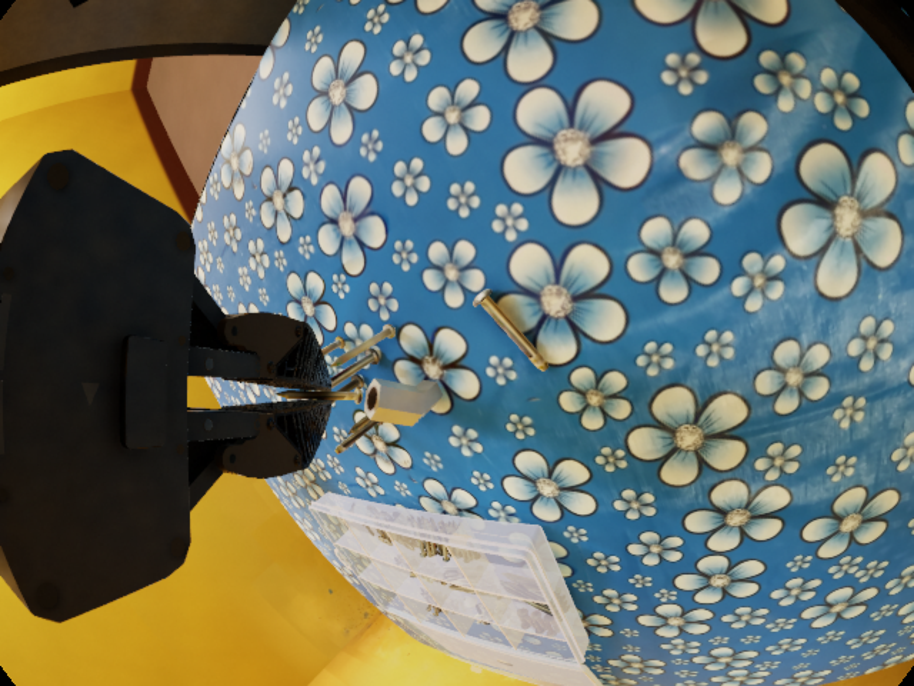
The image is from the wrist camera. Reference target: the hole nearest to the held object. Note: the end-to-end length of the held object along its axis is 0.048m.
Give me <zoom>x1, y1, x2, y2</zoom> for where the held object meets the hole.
<zoom>260, 320, 410, 470</zoom>
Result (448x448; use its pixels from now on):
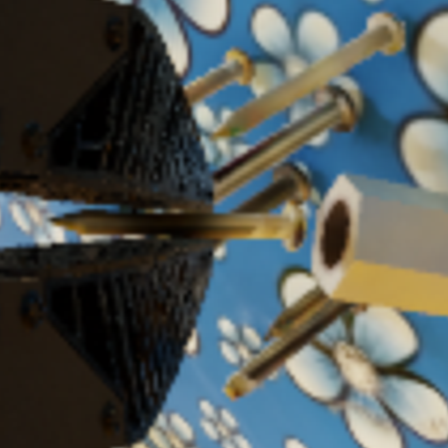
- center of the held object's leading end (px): [303, 227]
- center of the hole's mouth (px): [334, 234]
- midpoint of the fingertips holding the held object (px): [191, 224]
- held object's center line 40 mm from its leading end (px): [92, 222]
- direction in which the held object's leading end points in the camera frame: [0.83, 0.07, 0.55]
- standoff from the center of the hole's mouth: 5 mm
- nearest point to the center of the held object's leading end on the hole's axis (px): [308, 229]
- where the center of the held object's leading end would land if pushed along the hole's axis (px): [329, 231]
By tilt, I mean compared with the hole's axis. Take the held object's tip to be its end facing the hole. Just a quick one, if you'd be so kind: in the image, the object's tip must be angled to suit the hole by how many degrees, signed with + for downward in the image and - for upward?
+9°
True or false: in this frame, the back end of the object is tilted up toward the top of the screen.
False
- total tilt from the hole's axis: 9°
